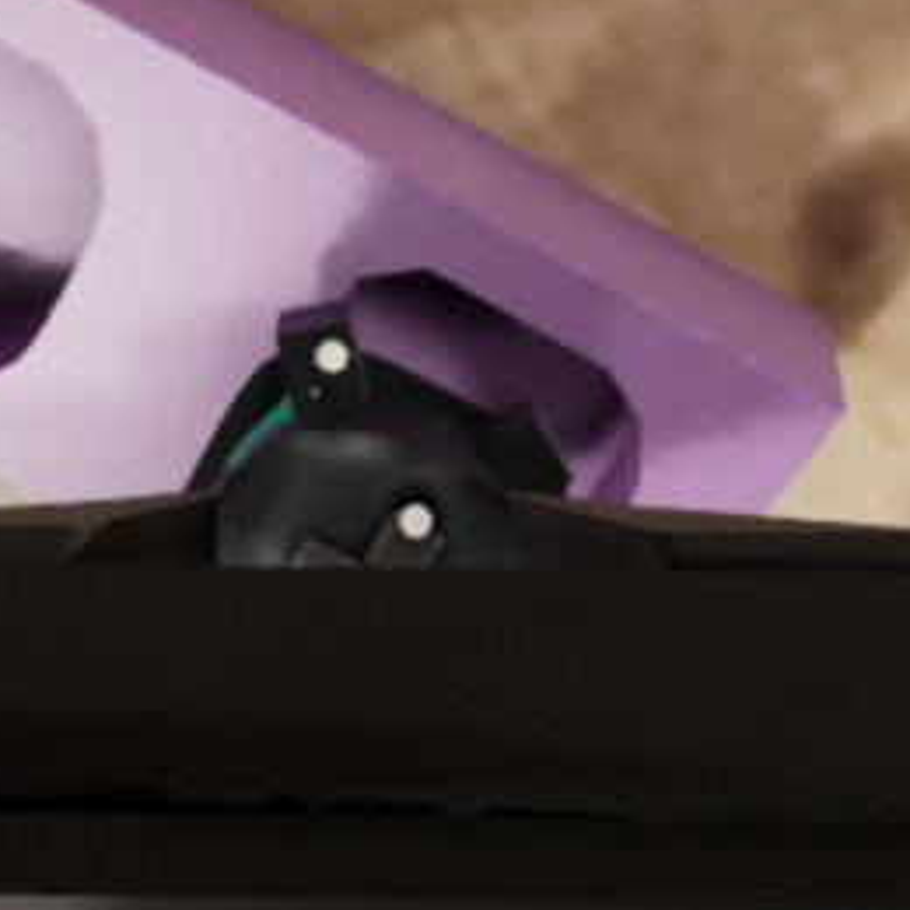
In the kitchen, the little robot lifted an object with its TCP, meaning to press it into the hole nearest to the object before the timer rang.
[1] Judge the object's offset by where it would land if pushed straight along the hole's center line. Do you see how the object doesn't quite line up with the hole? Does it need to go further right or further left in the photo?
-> It needs to go further right.
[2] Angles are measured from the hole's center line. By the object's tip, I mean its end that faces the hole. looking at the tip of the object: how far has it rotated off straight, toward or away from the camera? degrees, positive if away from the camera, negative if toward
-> +13°
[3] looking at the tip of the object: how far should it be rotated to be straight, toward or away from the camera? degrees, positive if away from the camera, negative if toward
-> -13°
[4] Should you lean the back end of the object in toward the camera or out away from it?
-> away
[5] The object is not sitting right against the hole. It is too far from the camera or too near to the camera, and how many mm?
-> Too far from the camera, by 1.4 mm.
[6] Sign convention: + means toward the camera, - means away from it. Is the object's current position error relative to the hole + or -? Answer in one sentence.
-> The error is -.
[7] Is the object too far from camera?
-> Yes
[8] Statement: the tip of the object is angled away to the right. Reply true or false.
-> false
